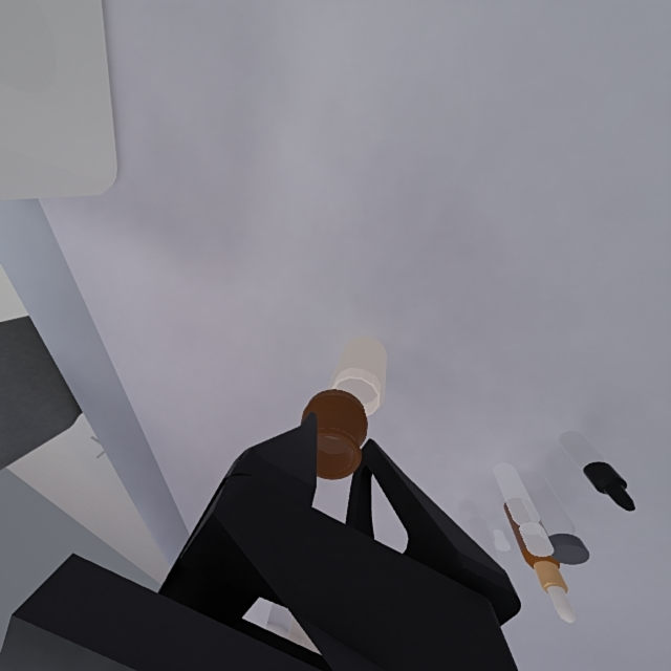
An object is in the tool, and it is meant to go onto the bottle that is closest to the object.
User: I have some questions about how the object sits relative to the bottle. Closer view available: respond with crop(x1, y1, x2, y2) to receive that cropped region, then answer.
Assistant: crop(270, 340, 430, 500)
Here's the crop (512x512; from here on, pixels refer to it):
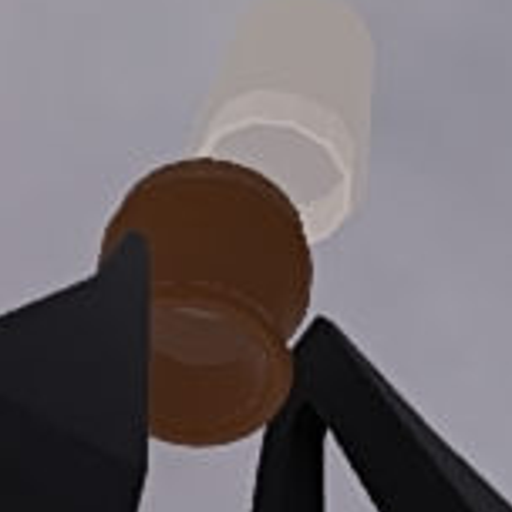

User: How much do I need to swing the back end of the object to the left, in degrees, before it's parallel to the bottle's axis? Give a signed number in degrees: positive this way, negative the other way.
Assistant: +6

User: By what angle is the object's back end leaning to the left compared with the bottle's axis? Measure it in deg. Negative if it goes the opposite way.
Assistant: -6

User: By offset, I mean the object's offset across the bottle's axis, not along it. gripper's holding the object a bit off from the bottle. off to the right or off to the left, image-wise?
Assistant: to the left

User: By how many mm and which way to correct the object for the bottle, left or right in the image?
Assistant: 9 mm right

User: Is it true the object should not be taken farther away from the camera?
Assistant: Yes

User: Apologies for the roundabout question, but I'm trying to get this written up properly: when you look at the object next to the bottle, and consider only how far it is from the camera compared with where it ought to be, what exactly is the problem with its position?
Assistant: It's too far from the camera

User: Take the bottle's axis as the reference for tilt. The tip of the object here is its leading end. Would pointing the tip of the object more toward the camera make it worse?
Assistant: No

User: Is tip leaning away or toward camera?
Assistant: away
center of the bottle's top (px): (271, 185)
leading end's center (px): (209, 241)
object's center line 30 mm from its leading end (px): (191, 356)
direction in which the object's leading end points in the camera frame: [0.10, -0.33, 0.94]
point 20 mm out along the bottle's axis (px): (256, 247)
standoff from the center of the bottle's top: 18 mm
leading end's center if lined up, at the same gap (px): (258, 241)
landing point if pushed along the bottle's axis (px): (226, 186)
